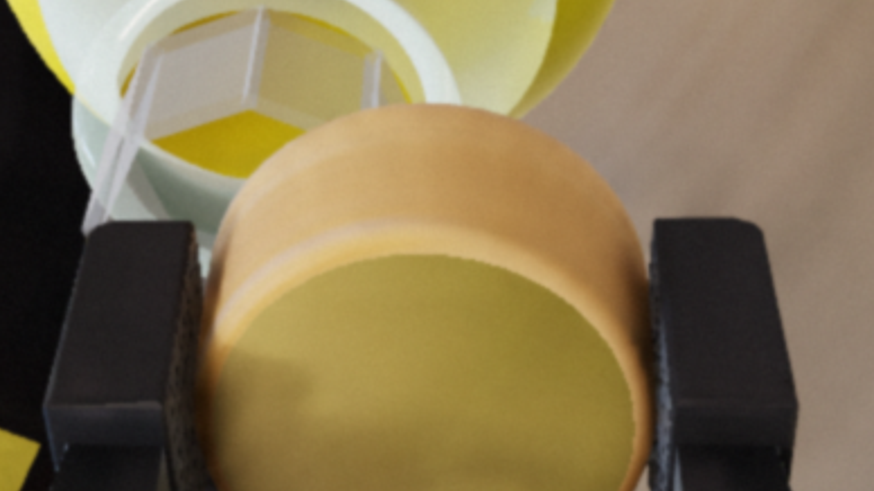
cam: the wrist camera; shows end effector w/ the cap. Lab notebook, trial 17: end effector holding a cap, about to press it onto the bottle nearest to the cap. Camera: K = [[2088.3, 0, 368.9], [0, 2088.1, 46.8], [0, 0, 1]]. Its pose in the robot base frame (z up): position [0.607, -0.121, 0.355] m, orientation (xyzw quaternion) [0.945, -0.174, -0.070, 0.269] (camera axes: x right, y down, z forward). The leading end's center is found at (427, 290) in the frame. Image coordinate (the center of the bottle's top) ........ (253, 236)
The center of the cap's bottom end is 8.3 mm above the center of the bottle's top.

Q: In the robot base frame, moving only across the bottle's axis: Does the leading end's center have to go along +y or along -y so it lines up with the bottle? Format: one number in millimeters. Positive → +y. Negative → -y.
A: 3
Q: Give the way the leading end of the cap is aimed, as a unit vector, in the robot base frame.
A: [-0.03, -0.08, -1.00]
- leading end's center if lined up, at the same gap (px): (243, 305)
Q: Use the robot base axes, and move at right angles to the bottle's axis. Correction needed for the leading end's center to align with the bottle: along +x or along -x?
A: -x
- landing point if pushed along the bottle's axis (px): (429, 221)
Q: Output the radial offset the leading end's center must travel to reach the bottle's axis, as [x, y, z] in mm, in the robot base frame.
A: [-13.1, 3.2, 0.0]
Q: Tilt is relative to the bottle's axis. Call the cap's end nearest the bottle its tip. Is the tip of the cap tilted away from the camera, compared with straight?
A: Yes
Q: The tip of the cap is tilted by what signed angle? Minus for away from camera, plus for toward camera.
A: -5°
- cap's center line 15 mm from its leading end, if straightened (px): (423, 433)
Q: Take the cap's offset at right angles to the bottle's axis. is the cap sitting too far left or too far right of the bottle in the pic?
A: too far right
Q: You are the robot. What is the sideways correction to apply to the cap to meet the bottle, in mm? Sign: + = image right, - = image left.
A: -13 mm
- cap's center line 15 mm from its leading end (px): (423, 419)
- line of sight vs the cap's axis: 34°
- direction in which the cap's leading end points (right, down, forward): [0.04, -0.46, 0.89]
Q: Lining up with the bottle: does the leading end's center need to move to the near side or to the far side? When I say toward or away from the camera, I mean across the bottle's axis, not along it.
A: far side
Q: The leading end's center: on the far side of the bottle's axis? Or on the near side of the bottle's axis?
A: near side
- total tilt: 5°
